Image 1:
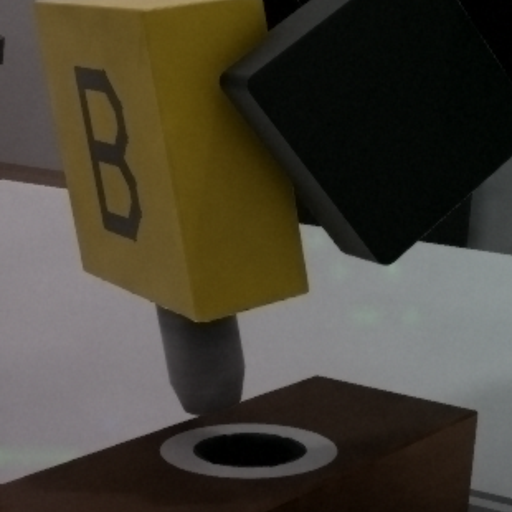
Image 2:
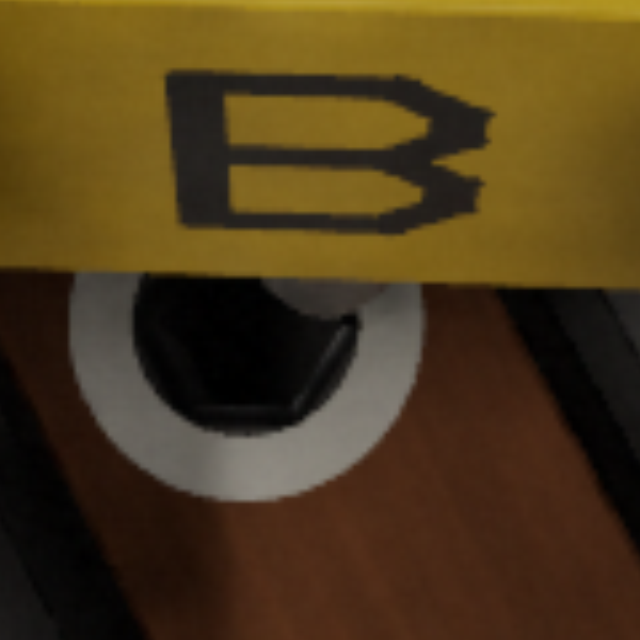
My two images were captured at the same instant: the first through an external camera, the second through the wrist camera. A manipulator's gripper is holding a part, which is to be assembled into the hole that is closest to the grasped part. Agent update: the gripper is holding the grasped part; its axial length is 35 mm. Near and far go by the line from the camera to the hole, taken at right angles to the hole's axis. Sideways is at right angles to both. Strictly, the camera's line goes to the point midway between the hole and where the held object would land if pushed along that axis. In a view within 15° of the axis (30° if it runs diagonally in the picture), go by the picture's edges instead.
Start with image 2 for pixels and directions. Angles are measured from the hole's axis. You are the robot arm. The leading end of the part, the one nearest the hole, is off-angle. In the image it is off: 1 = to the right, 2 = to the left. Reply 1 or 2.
2

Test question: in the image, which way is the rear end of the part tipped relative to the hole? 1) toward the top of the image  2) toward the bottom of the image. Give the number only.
1

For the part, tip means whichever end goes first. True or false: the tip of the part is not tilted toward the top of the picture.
True

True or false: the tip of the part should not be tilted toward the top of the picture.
False

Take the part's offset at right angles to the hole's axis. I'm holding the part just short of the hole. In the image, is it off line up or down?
up

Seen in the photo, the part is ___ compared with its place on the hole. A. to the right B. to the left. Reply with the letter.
A
